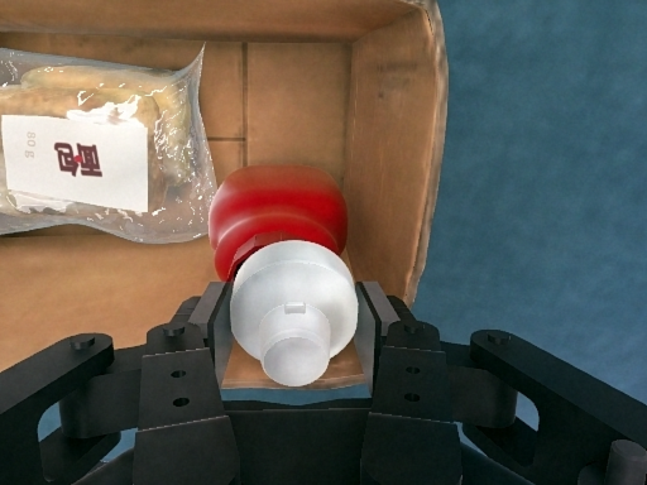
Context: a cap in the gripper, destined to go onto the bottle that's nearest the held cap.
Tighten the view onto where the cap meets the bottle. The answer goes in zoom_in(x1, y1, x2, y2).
zoom_in(160, 170, 390, 400)
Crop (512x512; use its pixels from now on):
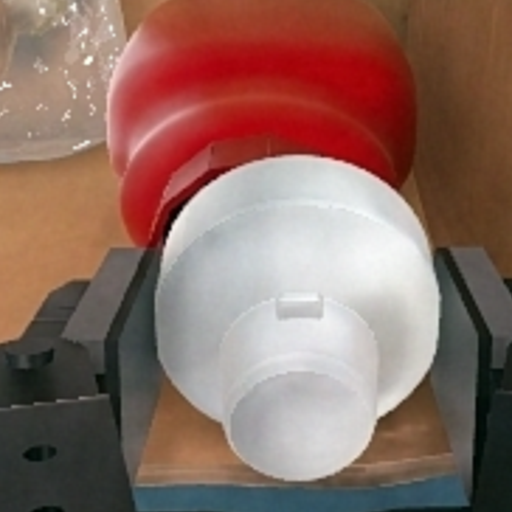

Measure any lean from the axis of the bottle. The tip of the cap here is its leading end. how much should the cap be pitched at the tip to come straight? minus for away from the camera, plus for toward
-7°

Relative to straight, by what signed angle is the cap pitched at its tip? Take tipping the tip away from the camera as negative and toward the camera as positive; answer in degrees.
+7°
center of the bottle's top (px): x=258, y=266
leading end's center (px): x=297, y=273
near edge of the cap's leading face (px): x=299, y=153
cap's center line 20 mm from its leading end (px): x=298, y=352
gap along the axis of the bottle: 4.1 mm
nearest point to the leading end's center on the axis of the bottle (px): x=257, y=277
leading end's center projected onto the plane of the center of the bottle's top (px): x=297, y=262
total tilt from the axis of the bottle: 7°
